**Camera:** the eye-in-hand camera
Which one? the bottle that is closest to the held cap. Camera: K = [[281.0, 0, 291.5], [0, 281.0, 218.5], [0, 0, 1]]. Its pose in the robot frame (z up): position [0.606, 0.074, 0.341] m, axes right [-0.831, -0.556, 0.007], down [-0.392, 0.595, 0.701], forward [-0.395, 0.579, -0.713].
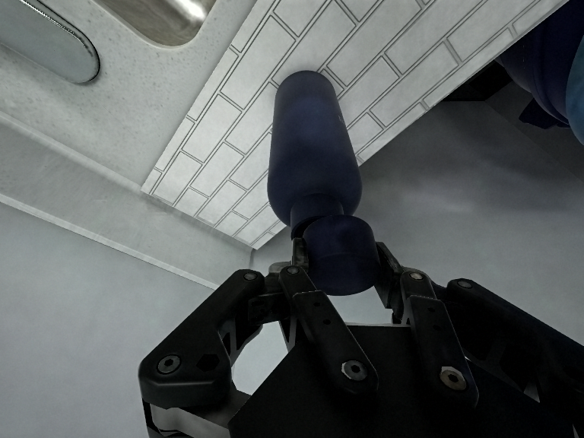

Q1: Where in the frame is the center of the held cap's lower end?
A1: (337, 238)
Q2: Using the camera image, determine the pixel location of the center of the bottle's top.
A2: (319, 236)
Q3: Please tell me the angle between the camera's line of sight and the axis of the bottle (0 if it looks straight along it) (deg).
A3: 48°
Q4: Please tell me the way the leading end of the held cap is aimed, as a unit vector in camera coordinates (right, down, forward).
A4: [0.02, -0.72, 0.69]
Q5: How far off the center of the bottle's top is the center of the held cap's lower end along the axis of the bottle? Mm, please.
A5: 8.5 mm
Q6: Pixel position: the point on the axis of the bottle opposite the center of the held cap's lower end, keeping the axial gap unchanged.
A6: (320, 246)
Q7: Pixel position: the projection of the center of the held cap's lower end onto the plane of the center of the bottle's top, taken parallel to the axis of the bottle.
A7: (335, 228)
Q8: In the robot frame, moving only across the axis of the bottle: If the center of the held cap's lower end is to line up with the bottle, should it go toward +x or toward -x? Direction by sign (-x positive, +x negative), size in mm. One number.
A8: -4.0
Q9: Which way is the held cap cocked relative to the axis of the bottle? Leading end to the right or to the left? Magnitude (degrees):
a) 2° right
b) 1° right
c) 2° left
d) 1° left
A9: a
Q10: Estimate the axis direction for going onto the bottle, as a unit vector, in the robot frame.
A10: [0.00, 0.00, -1.00]
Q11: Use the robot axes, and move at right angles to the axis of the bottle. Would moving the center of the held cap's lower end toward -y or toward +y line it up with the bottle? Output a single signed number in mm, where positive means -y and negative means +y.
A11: -11.6
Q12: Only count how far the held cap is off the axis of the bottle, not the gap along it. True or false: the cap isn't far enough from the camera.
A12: True
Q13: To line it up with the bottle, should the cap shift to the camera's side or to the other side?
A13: the other side
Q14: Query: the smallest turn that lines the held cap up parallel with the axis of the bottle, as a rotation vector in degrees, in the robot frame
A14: [2, 0, 0]
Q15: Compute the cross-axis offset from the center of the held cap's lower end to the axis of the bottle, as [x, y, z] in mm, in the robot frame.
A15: [4.0, 11.6, 0.0]
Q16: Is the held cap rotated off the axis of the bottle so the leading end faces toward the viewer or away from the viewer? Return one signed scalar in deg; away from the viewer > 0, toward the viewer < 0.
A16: -1
